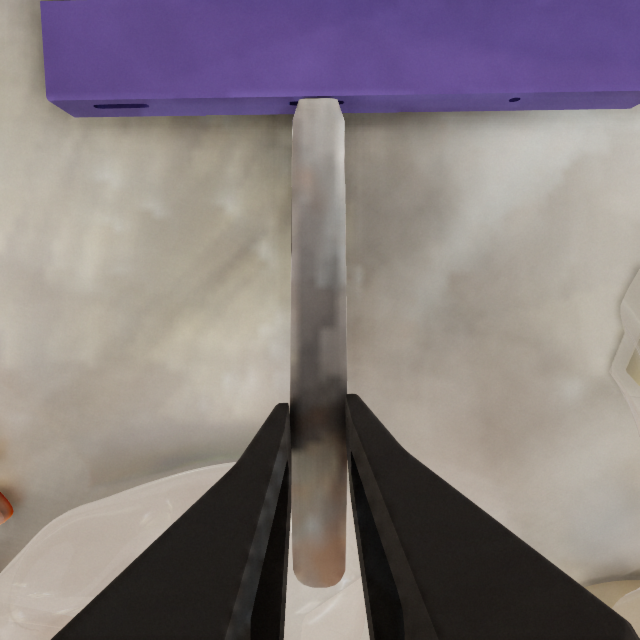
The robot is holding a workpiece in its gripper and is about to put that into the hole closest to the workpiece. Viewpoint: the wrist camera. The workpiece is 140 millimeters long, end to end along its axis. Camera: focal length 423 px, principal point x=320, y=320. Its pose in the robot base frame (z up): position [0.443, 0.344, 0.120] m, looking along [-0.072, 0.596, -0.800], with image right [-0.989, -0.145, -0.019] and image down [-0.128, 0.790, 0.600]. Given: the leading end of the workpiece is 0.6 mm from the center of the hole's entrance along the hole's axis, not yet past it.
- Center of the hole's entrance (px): x=316, y=103
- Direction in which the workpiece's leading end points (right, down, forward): [0.00, -0.94, -0.35]
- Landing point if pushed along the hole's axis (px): x=318, y=95
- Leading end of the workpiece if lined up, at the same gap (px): x=316, y=105
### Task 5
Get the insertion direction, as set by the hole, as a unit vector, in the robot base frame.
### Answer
[0.14, -0.84, -0.52]
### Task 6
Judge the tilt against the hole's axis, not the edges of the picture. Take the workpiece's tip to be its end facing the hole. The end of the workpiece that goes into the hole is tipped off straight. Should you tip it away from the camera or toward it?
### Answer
away
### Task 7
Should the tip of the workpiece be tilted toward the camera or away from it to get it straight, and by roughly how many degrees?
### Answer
Away from the camera, 15°
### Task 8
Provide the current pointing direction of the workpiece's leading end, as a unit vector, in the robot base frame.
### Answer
[0.15, -0.95, -0.28]
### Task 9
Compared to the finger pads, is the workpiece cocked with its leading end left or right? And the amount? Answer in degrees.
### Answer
2° right
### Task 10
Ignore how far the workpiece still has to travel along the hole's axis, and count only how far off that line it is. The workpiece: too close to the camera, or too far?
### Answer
Too close
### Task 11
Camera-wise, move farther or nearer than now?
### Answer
Farther
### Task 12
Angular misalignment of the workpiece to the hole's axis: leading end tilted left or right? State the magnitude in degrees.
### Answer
0°
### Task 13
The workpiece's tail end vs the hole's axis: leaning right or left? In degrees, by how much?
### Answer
0°
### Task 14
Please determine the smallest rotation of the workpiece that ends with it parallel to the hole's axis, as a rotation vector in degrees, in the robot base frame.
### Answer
[15, 2, 1]
